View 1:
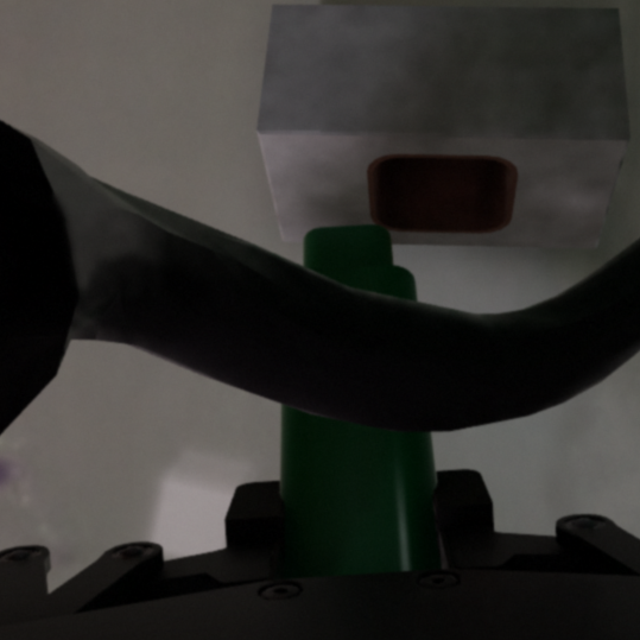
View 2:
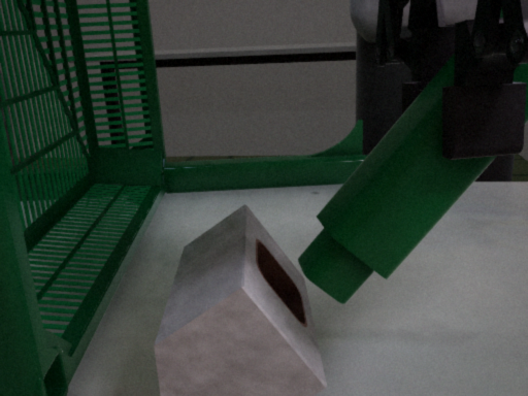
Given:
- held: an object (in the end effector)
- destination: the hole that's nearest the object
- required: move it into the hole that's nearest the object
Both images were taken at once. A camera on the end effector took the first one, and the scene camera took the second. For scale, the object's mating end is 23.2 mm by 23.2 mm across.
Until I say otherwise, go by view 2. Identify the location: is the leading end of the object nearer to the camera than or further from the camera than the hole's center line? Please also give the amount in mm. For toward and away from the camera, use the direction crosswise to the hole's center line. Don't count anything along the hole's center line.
15.9 mm nearer
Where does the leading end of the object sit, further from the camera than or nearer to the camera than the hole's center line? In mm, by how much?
15.9 mm nearer
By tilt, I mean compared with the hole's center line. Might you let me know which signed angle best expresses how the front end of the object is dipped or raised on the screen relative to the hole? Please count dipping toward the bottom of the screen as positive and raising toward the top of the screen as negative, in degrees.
+16°
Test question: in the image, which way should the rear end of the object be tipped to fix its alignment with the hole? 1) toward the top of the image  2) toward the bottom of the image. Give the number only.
2
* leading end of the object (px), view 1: (347, 253)
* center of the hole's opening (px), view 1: (441, 196)
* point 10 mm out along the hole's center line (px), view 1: (440, 240)
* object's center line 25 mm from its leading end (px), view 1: (353, 360)
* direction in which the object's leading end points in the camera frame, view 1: [-0.06, -0.71, 0.70]
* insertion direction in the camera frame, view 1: [0.04, -0.87, 0.50]
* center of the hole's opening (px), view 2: (280, 281)
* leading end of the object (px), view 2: (319, 282)
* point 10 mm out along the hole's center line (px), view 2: (305, 264)
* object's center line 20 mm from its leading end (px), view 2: (364, 231)
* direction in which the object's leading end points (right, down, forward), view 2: [-0.63, 0.77, 0.13]
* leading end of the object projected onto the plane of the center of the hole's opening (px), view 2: (282, 306)
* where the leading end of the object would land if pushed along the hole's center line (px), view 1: (352, 192)
